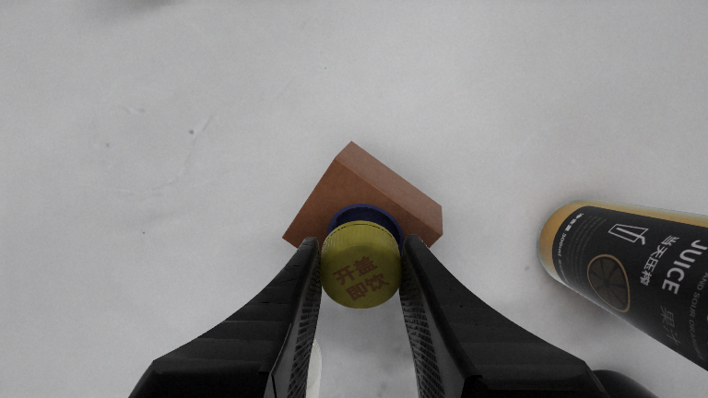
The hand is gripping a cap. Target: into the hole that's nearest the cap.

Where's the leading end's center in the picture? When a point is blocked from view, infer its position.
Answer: (360, 254)

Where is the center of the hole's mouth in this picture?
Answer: (364, 239)

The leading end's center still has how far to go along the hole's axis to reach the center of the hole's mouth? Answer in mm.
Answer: 15.5 mm

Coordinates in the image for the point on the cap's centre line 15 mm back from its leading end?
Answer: (360, 277)

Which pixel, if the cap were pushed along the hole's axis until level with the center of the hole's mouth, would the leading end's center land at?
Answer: (367, 235)

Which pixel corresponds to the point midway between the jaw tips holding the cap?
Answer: (360, 257)

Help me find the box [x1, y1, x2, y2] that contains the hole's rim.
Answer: [330, 207, 400, 268]

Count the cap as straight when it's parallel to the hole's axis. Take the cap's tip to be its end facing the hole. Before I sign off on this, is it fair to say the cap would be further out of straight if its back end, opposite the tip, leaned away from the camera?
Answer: No

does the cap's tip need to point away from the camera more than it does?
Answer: no

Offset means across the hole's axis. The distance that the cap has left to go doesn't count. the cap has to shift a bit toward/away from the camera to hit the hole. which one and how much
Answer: away, 2.6 mm

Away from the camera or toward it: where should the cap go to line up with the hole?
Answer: Away from it

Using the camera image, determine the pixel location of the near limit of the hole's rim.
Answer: (376, 209)
